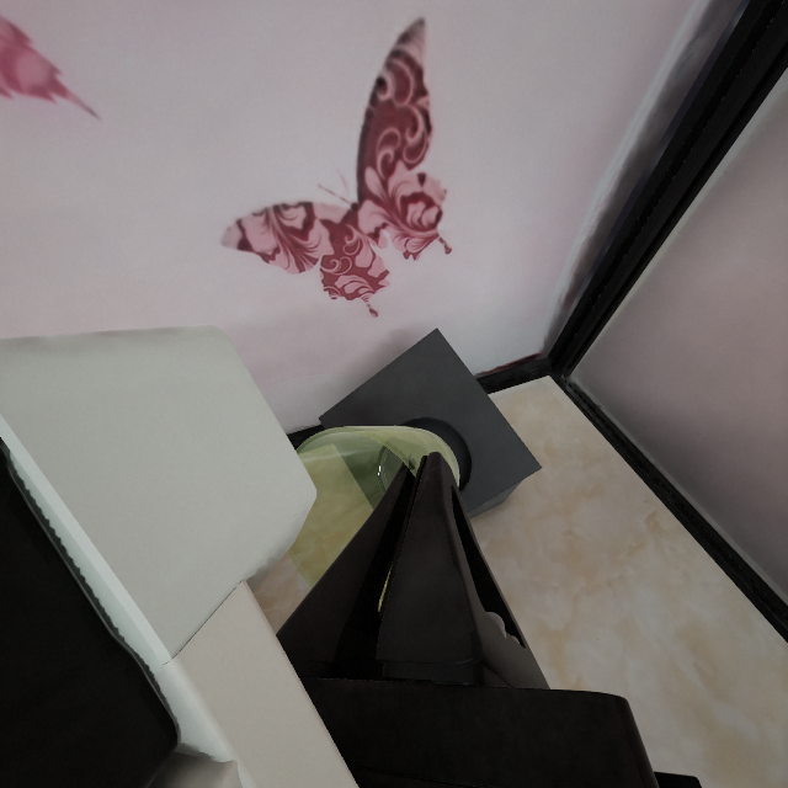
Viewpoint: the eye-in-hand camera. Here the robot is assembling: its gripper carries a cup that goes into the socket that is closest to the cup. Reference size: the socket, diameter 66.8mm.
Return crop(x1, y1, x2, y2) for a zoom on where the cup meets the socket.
crop(280, 360, 490, 570)
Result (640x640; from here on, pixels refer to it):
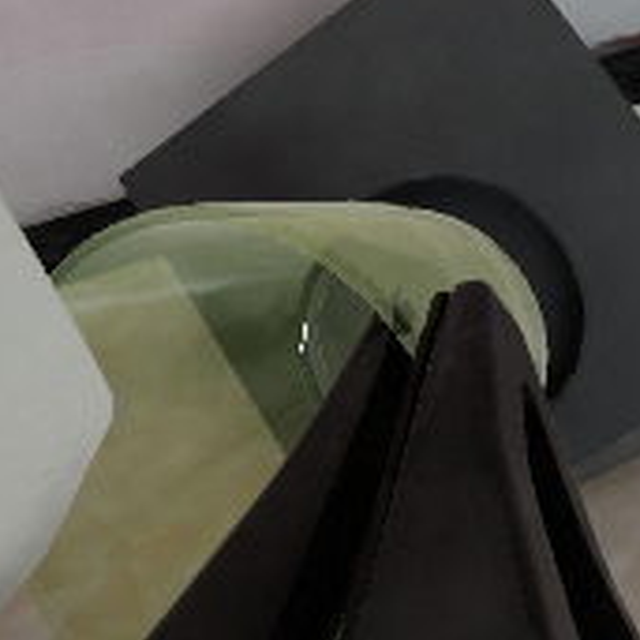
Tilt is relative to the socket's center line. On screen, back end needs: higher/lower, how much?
Higher, 4°
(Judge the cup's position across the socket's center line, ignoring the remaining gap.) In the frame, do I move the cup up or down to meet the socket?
up
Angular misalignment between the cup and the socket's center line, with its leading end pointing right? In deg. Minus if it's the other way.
9
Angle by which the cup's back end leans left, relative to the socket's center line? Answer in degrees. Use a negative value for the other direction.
9
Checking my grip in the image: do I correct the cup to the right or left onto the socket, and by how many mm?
Right, 5 mm
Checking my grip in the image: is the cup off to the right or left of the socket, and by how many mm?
Left, 5 mm
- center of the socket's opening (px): (442, 312)
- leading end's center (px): (418, 339)
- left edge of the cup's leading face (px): (302, 327)
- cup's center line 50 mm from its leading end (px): (325, 405)
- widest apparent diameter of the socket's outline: 282 px
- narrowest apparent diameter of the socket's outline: 265 px
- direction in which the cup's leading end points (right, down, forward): [0.42, -0.02, 0.91]
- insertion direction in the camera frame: [0.26, 0.06, 0.96]
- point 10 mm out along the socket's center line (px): (435, 319)
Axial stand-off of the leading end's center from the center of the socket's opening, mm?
Can't tell exactly when looking along the axis: roughly 0 to 20 mm. A side view would help.
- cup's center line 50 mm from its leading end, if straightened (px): (366, 390)
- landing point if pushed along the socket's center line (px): (424, 332)
